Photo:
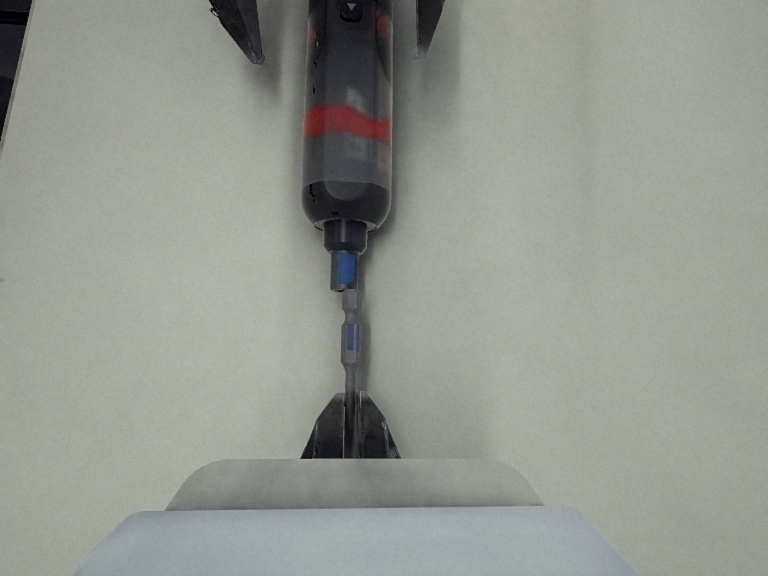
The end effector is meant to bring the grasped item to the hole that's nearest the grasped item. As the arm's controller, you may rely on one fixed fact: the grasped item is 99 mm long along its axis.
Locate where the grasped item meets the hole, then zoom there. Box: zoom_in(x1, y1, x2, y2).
zoom_in(290, 250, 420, 380)
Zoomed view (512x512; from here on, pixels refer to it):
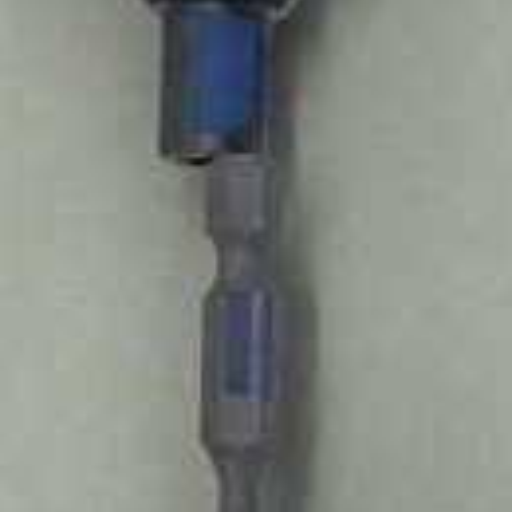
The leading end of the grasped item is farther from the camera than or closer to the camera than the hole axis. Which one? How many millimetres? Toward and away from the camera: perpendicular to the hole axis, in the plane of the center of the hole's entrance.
Hard to tell from this view: somewhere between 9.0 mm closer and 5.0 mm farther. A closer look or another angle would help.
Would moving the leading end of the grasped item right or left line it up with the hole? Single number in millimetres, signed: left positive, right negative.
+3.0
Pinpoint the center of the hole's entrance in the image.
[212, 162]
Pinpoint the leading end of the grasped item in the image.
[245, 158]
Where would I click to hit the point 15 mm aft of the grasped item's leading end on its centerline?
[242, 323]
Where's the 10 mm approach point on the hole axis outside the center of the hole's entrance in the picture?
[210, 268]
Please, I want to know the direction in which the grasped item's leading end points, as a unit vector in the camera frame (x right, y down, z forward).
[0.01, -0.98, 0.18]
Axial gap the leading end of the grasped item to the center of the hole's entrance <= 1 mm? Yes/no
yes
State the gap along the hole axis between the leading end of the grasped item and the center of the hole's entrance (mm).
0.4
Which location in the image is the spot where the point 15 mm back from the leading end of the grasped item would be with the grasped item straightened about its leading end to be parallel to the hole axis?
[241, 324]
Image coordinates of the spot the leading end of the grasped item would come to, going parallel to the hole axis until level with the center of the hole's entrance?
[245, 154]
